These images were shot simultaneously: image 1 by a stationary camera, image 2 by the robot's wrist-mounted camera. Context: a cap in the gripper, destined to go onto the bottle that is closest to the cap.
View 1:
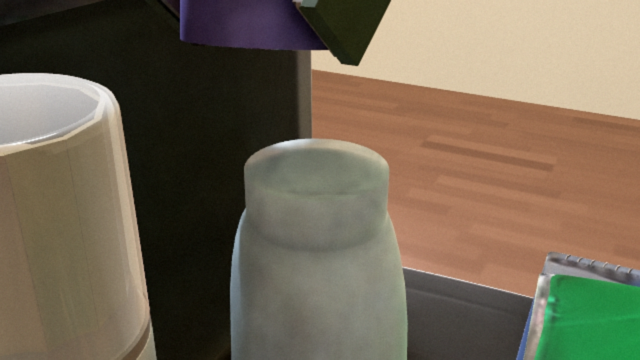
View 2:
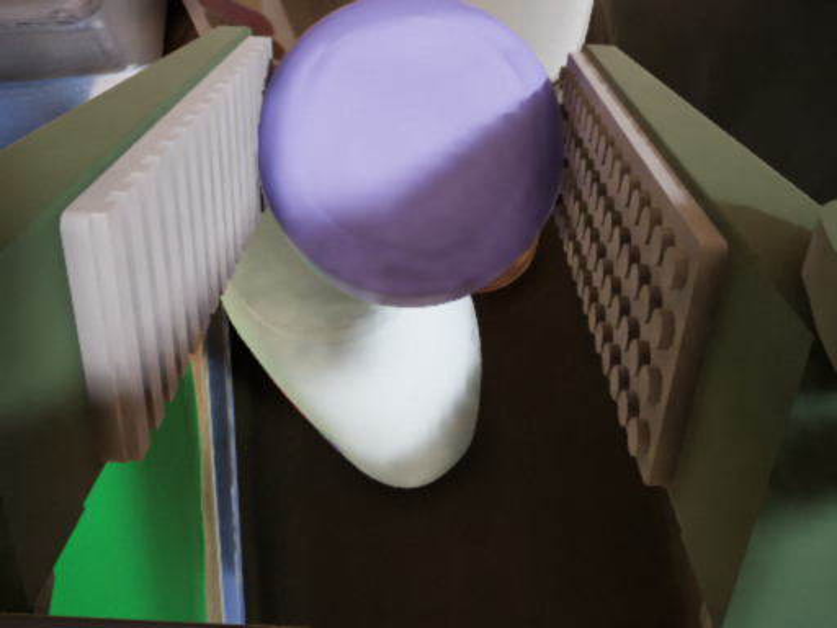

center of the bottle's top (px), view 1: (316, 166)
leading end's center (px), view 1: (262, 43)
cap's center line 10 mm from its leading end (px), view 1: (264, 3)
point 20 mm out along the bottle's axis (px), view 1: (317, 93)
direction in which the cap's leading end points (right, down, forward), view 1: [-0.05, 0.97, 0.25]
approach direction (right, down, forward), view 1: [-0.01, 0.89, 0.45]
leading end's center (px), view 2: (409, 168)
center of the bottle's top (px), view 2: (314, 224)
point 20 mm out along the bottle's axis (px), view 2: (294, 175)
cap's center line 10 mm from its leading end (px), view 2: (410, 148)
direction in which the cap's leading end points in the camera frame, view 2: [-0.03, 0.10, 0.99]
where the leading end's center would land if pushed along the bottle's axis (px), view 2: (418, 241)
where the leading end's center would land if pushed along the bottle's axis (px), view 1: (266, 145)

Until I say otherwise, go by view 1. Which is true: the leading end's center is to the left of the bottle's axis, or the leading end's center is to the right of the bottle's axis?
left

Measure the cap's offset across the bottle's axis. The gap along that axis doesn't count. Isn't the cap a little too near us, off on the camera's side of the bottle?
No

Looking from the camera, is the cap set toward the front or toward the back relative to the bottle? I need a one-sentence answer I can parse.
It is set toward the back.

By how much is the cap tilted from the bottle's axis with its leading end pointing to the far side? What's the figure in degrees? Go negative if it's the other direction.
-12

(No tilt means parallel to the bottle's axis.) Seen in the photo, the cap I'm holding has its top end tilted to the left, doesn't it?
No

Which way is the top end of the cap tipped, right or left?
It's tipped right.

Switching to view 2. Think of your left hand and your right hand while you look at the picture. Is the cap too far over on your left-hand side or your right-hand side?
It's too far over on the right-hand side.

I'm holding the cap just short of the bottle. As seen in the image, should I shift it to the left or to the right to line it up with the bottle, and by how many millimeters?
To the left, 17.5 mm

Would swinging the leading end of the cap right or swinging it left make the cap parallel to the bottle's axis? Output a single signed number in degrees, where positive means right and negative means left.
1
